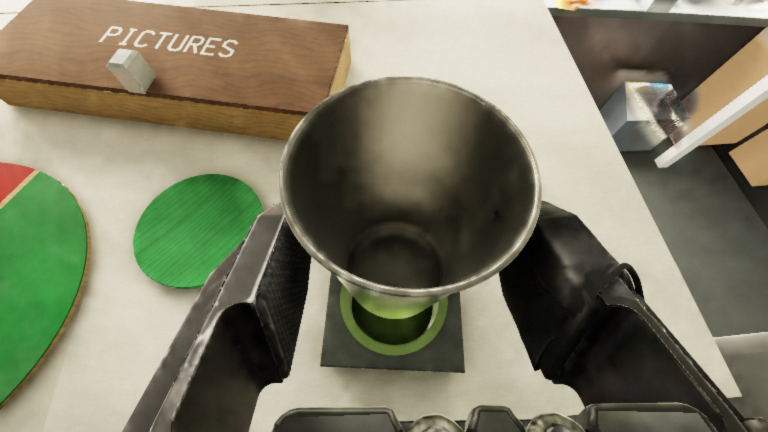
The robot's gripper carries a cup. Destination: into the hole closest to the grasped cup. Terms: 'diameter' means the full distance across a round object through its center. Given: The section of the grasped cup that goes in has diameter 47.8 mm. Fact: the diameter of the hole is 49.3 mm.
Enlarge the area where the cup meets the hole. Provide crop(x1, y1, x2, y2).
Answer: crop(260, 130, 520, 390)
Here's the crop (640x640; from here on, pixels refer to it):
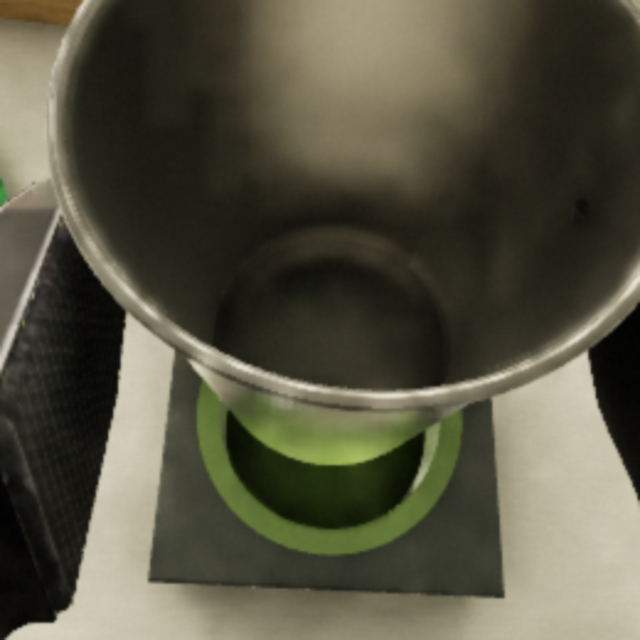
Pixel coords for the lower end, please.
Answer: (330, 344)
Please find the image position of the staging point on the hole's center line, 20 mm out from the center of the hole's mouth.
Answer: (335, 389)
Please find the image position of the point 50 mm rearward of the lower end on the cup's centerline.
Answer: (347, 231)
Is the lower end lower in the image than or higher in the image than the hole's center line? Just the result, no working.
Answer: higher
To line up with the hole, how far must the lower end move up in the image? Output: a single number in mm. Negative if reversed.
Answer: -5.8
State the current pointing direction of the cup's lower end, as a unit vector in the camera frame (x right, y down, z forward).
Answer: [-0.02, 0.45, 0.89]
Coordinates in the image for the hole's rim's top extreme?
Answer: (328, 305)
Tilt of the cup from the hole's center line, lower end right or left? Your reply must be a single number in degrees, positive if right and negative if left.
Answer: 0.5
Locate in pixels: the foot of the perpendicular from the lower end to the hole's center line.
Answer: (338, 374)
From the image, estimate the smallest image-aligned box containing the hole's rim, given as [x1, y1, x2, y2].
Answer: [220, 305, 439, 528]
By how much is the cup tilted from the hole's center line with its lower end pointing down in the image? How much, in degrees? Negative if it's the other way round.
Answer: 0.8
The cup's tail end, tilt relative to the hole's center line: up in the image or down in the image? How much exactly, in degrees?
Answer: up, 0.8 degrees
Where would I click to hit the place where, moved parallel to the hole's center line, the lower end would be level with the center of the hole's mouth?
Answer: (323, 384)
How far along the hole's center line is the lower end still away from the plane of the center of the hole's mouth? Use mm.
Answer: Unclear from nearly end-on: probably 26 to 45 mm. A look from the side would settle it.
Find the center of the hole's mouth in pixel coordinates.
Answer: (329, 410)
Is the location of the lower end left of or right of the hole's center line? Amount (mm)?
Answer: left, 1.4 mm
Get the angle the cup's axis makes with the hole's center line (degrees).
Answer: 0.9 degrees
